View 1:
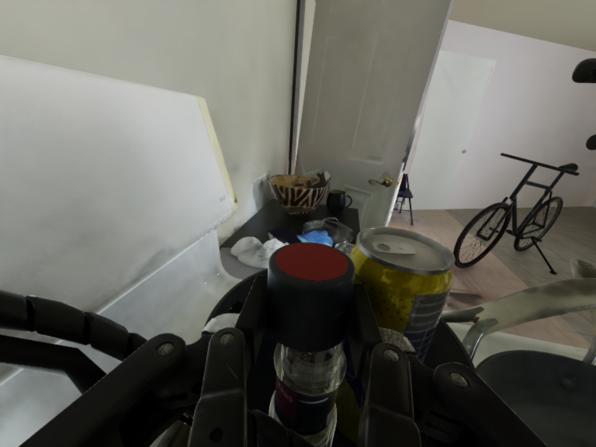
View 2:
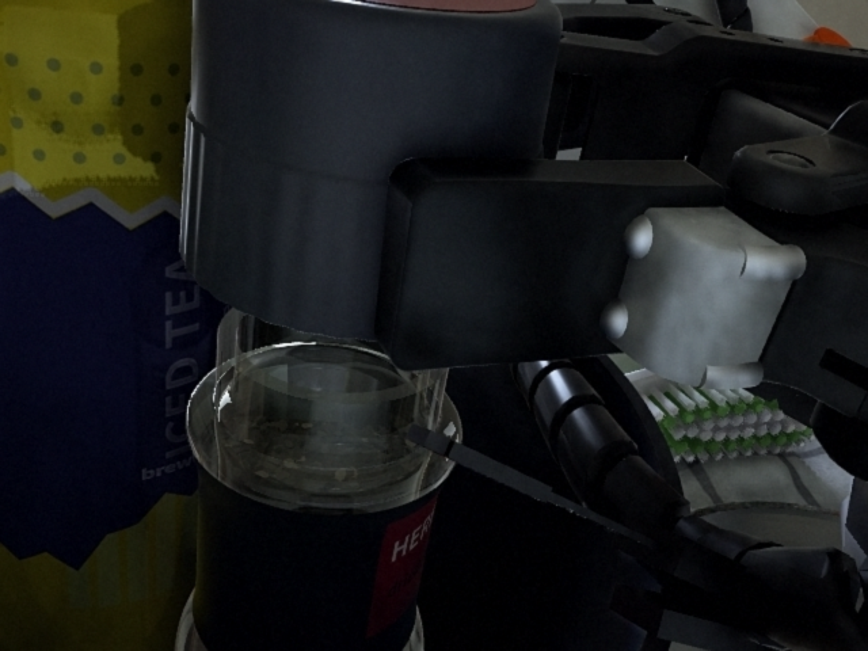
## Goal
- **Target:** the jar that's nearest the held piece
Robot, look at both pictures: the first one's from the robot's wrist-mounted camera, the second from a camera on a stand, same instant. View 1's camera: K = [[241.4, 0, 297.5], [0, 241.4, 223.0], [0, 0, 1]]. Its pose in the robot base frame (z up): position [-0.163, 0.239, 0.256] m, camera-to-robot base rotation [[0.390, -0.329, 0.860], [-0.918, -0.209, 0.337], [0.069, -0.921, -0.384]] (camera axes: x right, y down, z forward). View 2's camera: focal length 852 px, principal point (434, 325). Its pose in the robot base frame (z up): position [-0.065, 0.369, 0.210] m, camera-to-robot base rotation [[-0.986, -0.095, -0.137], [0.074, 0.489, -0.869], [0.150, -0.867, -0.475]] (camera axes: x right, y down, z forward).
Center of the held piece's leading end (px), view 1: (306, 316)
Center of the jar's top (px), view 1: (312, 339)
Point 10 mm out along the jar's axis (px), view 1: (314, 325)
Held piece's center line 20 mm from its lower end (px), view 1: (309, 284)
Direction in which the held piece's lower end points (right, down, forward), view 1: [-0.06, 0.93, 0.36]
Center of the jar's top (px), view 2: (336, 337)
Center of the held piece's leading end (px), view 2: (356, 252)
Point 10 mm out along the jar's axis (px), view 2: (343, 274)
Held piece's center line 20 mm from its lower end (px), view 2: (372, 100)
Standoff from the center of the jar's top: 1.53 cm
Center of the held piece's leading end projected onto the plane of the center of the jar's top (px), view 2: (345, 353)
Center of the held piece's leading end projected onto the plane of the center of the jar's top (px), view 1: (304, 338)
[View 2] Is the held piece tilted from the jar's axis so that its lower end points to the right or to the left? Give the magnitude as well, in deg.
1 degree right
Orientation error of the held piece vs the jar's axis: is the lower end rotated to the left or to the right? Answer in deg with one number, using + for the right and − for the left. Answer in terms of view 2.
1
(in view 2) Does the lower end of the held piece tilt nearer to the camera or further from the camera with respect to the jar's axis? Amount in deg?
1 degree further
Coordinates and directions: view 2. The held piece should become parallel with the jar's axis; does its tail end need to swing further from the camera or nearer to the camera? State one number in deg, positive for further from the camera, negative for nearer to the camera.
1
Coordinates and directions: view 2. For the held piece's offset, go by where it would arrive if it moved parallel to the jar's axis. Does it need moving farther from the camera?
Yes.
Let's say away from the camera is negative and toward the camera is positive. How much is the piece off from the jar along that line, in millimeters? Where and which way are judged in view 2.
+4.1 mm
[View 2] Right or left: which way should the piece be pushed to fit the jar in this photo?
It should be pushed to the left.
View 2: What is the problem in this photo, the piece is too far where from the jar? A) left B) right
B
